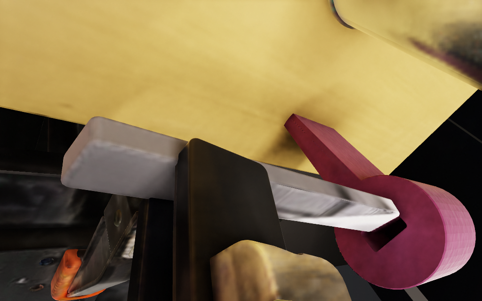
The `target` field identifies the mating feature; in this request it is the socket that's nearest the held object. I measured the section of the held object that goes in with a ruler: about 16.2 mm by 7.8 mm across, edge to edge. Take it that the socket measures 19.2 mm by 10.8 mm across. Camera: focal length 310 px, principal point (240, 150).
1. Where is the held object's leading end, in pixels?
(381, 215)
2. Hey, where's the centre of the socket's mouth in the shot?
(382, 229)
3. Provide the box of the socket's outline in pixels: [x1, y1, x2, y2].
[359, 206, 408, 253]
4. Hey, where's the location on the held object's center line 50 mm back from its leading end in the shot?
(310, 200)
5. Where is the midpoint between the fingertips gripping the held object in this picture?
(202, 183)
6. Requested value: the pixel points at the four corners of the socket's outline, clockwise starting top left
(359, 233), (389, 206), (408, 225), (375, 253)
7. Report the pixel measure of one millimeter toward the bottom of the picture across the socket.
2.3
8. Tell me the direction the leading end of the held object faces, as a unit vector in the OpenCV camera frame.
[0.76, 0.24, 0.61]
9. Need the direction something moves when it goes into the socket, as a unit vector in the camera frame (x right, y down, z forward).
[0.74, 0.16, 0.65]
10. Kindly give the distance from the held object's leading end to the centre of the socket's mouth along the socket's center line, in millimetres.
2.5 mm
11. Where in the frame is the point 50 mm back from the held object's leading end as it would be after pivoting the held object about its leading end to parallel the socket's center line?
(315, 212)
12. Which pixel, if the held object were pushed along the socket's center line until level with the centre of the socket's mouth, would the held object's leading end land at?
(384, 216)
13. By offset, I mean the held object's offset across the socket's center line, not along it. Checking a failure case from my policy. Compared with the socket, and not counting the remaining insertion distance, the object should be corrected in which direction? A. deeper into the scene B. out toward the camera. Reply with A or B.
A
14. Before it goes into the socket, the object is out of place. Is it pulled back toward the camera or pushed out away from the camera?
Pulled back
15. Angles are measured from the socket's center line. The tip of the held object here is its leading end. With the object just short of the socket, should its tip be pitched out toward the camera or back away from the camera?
Back away from the camera
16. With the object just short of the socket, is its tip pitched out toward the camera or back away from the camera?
Out toward the camera
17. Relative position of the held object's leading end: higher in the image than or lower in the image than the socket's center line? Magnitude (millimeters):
higher, 6.0 mm
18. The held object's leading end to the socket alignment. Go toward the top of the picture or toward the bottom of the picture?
down
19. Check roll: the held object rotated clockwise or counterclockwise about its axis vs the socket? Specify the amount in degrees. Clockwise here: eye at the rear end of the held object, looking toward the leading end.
clockwise, 10°
